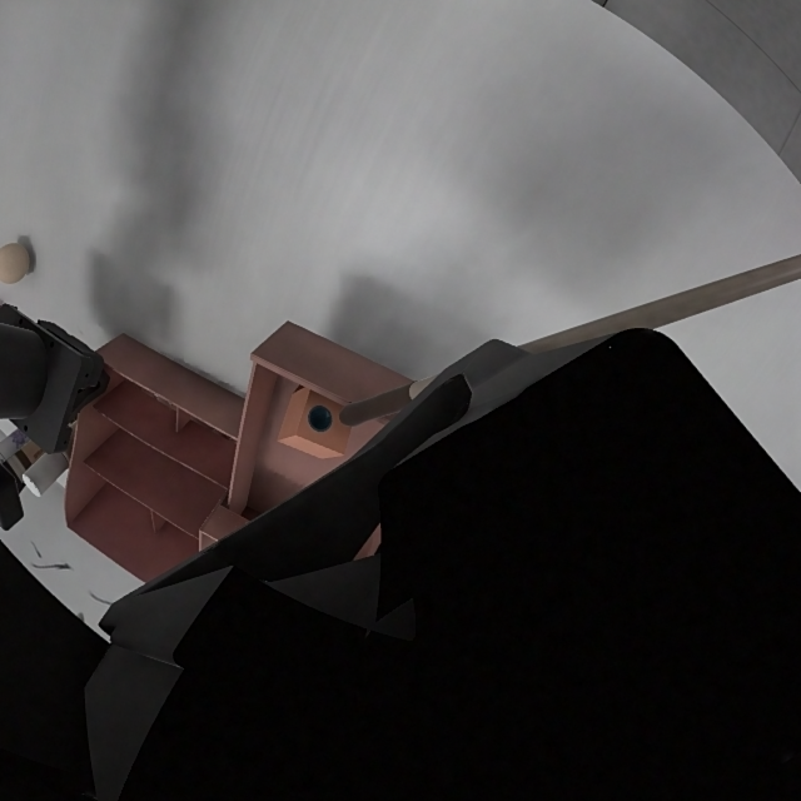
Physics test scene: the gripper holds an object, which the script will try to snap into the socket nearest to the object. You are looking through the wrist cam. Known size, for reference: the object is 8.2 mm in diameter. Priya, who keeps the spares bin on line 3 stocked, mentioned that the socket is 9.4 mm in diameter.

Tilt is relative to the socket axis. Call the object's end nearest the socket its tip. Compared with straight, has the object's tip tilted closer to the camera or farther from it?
Farther from the camera.

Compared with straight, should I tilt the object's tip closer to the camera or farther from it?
Closer to the camera.

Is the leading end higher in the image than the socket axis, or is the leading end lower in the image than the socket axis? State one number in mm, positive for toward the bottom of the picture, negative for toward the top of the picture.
+3

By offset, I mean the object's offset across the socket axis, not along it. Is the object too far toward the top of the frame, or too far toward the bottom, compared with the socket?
Too far toward the bottom

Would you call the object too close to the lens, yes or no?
Yes

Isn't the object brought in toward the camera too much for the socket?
Yes
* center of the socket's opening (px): [320, 418]
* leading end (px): [347, 416]
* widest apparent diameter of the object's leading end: 20 px
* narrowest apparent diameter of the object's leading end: 18 px
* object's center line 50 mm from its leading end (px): [429, 389]
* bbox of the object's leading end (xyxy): [338, 407, 356, 426]
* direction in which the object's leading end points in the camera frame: [-0.53, 0.17, 0.83]
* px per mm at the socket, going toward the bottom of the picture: 2.4
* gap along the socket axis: 27 mm
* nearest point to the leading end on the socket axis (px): [351, 408]
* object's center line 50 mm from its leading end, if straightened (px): [441, 387]
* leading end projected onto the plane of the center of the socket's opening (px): [316, 426]
